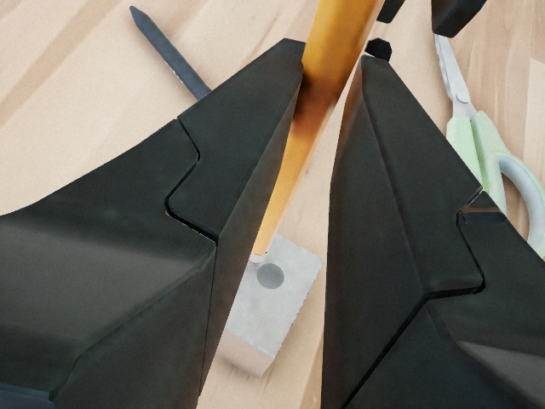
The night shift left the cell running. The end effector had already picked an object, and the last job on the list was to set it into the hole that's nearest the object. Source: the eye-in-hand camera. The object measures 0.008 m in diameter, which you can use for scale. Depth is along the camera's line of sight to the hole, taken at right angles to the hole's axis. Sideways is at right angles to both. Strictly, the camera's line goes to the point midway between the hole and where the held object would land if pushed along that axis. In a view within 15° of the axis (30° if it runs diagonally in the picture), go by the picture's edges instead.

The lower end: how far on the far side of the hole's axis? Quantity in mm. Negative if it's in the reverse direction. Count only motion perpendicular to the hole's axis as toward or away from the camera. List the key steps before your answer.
Lower end at [255, 256], hole at [270, 276]
Gap along the axis ≈ 3.3 mm
Pushed straight in, it lands at [253, 259]
Its miss has a component of 7.8 px to the far side
Scale that way ≈ 2.29 px/mm
Offset = 7.8 / 2.29 = 3.4 mm
Answer: +3.4
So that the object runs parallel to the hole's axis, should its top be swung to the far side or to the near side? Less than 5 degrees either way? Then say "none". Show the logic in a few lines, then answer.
If it were straight, the object would be seen about 28° from end-on
It's seen about 13° from end-on
Its top leans 28 - 13 = 15° to the near side, so its lower end points to the far side
Answer: Far side
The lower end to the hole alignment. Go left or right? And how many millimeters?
Right, 8.7 mm
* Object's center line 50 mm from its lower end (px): [268, 219]
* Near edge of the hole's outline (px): [265, 287]
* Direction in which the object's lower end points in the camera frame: [-0.11, 0.31, 0.94]
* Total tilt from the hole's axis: 15 degrees
